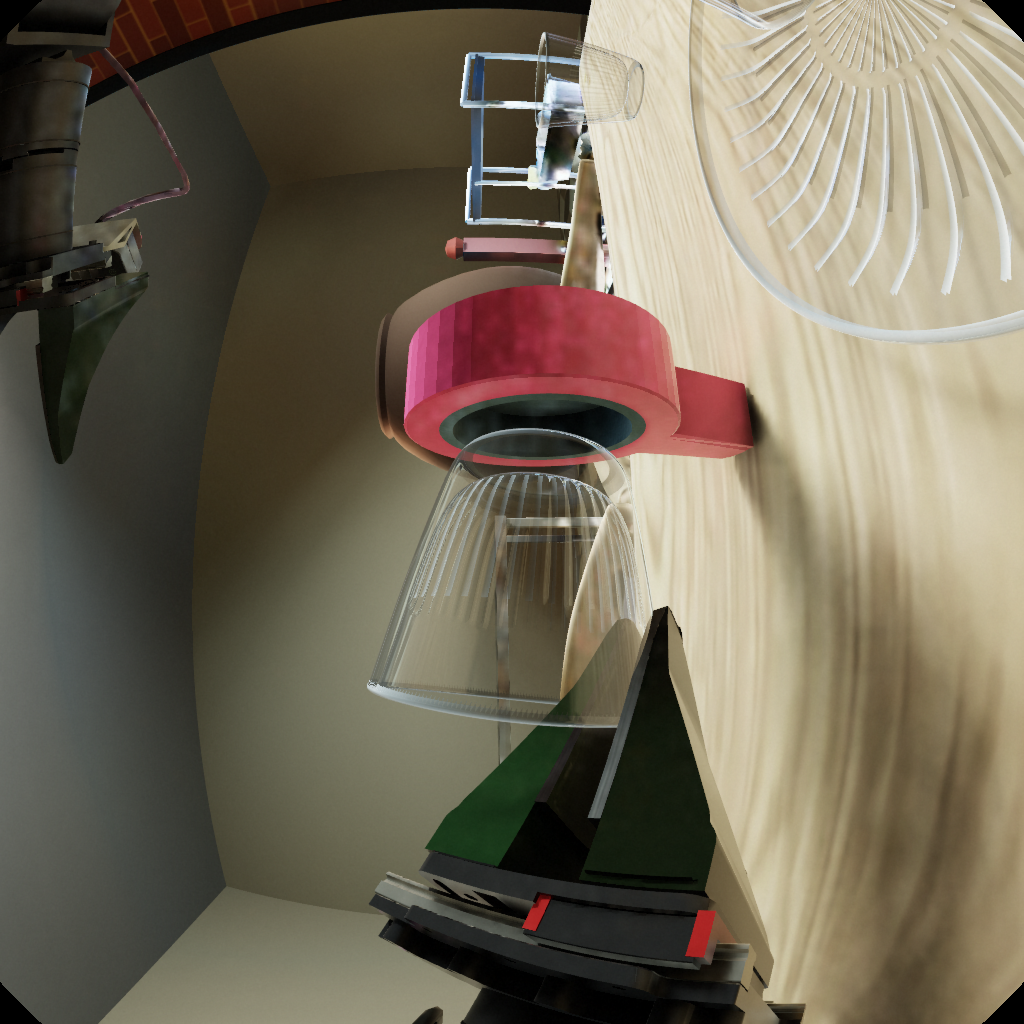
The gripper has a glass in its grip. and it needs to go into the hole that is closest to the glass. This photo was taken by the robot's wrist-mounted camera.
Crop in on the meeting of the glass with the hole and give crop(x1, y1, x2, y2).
crop(200, 190, 770, 760)
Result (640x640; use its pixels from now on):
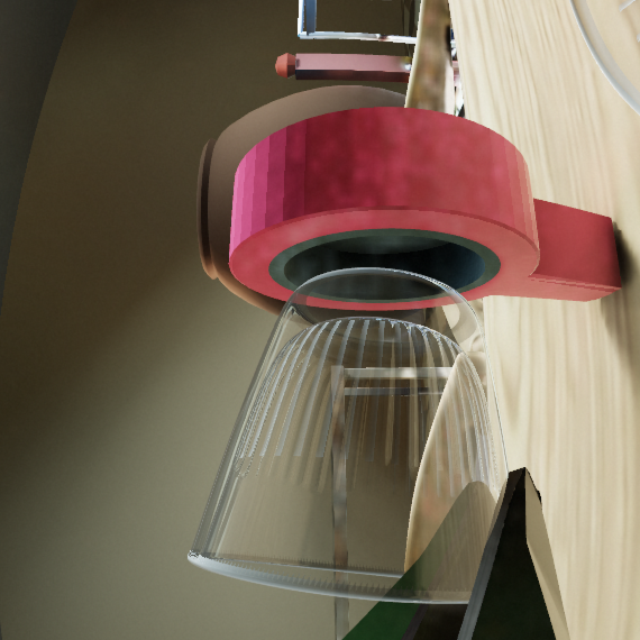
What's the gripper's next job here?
Tilt the glass's tail end 6° to the right and 11° away from the viewer, pivoting on its leading end. Move the glass 1 mm to the right and 13 mm away from the viewer. Then guide it straight in.
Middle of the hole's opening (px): (384, 273)
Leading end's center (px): (382, 311)
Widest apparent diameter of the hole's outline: 201 px
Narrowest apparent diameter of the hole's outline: 64 px
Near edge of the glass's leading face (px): (383, 265)
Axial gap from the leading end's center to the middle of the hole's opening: 16 mm
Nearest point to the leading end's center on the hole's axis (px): (385, 321)
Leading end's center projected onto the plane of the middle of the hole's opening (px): (381, 260)
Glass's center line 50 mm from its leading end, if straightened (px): (385, 480)
